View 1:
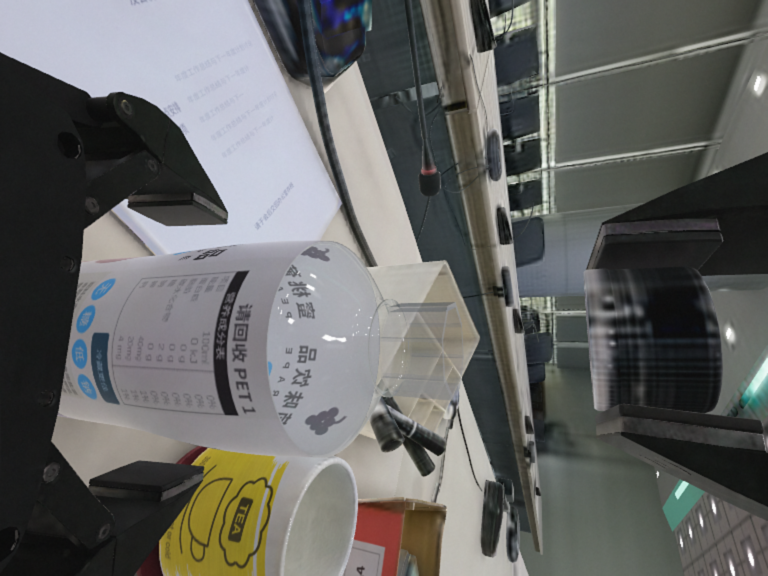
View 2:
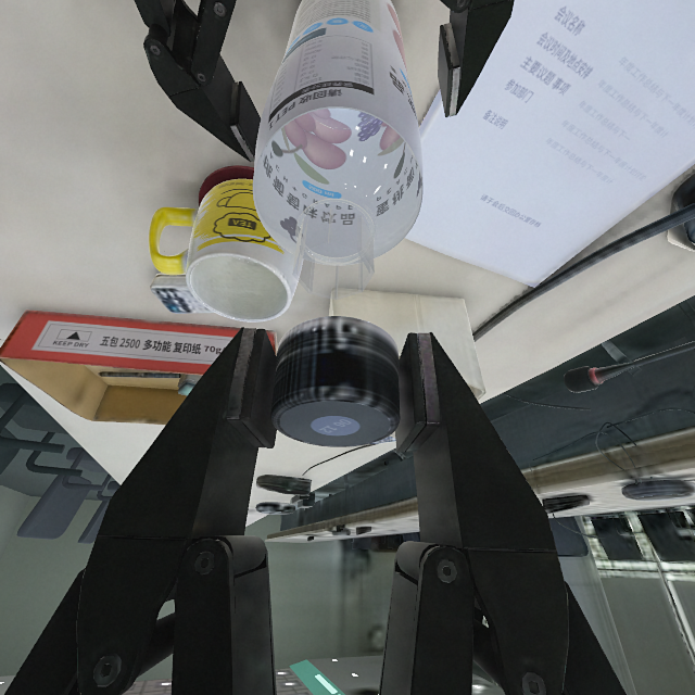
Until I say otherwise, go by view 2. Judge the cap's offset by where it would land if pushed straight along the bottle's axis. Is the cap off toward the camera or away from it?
toward
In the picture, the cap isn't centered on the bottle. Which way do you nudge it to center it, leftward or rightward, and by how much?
Leftward, 2.5 mm
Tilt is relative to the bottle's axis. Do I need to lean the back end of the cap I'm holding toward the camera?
No.
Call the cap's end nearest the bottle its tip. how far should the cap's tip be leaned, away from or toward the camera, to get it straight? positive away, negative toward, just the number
-4.7°
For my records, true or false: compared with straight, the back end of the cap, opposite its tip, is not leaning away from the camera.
True
